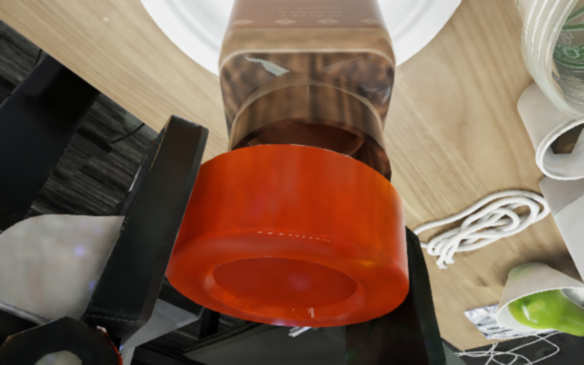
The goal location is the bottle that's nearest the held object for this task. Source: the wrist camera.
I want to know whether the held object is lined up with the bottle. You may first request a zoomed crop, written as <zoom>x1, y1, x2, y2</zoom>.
<zoom>80, 5, 440, 365</zoom>
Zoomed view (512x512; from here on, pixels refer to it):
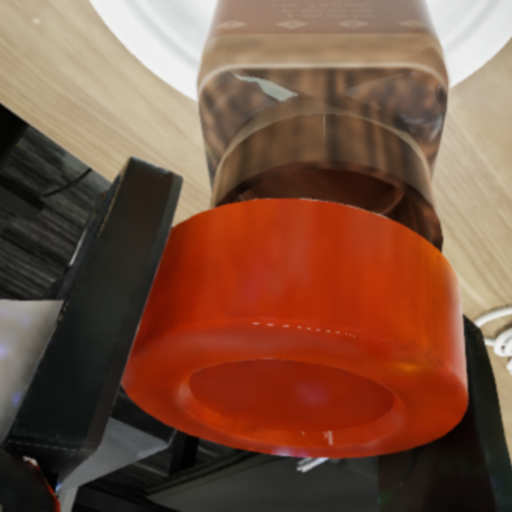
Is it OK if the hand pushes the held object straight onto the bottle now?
Not yet. Swing the held object's rear end 4° to the right and 7° nearer to the camera, pivoting on its leading end. Shift the held object 0.0031 m to the right and 0.0005 m further from the camera. Then slide it straight on.
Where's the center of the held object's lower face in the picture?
(301, 300)
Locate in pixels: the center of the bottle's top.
(322, 255)
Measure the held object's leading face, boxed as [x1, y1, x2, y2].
[146, 196, 459, 366]
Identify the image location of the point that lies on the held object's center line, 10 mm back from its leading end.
(294, 364)
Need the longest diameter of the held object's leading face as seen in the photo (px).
314 px
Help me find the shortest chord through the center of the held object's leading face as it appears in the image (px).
168 px
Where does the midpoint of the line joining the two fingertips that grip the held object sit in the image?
(293, 270)
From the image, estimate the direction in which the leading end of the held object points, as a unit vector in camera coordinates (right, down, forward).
[0.08, -0.80, 0.59]
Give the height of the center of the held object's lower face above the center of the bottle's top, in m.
0.0095 m
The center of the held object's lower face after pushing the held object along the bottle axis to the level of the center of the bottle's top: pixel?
(302, 252)
